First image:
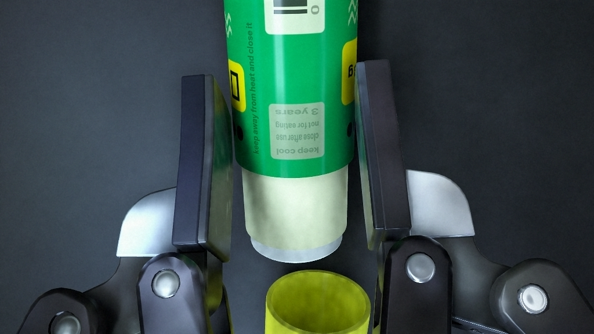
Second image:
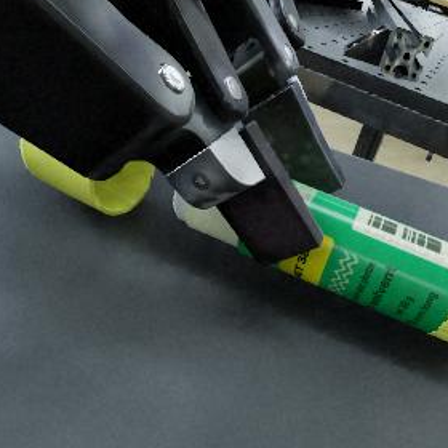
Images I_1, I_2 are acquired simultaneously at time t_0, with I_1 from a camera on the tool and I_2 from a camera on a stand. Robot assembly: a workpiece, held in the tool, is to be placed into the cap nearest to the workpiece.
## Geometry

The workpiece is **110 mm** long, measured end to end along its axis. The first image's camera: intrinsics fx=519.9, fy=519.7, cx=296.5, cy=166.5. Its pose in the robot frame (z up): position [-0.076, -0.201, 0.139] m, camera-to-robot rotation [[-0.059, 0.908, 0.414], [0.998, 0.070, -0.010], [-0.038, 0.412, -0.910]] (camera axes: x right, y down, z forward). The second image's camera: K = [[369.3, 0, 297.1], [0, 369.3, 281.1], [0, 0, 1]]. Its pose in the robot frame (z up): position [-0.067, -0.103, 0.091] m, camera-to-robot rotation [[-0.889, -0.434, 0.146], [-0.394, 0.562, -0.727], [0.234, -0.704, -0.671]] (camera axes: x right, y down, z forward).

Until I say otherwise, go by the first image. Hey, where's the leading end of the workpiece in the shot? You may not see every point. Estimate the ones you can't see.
(296, 238)
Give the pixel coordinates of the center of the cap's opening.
(318, 300)
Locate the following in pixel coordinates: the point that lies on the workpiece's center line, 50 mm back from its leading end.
(292, 53)
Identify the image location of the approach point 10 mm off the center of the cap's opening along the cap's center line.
(321, 271)
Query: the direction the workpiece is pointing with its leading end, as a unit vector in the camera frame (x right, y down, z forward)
[0.02, 0.91, 0.41]
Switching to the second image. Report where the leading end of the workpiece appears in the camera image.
(192, 186)
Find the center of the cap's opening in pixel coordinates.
(125, 175)
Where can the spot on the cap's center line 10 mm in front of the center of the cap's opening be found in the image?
(149, 186)
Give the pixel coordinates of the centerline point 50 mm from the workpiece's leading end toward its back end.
(323, 240)
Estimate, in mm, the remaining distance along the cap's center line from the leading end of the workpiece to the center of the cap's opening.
21.9 mm
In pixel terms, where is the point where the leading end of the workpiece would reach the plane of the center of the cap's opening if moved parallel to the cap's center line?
(141, 161)
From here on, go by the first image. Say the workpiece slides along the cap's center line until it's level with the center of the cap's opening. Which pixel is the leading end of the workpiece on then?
(292, 303)
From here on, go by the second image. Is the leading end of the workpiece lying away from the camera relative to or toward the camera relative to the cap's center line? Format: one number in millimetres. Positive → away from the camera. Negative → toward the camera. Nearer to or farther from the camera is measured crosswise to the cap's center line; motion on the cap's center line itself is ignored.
4.6
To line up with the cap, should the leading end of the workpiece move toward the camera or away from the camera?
toward
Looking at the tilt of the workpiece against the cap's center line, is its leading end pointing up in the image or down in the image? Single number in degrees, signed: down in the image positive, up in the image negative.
3
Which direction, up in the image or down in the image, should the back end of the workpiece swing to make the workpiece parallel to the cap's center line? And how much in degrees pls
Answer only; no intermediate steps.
down, 3°
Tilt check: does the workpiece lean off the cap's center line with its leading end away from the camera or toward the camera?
toward
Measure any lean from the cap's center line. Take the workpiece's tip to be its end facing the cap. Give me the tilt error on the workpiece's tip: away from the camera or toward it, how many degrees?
Toward the camera, 3°
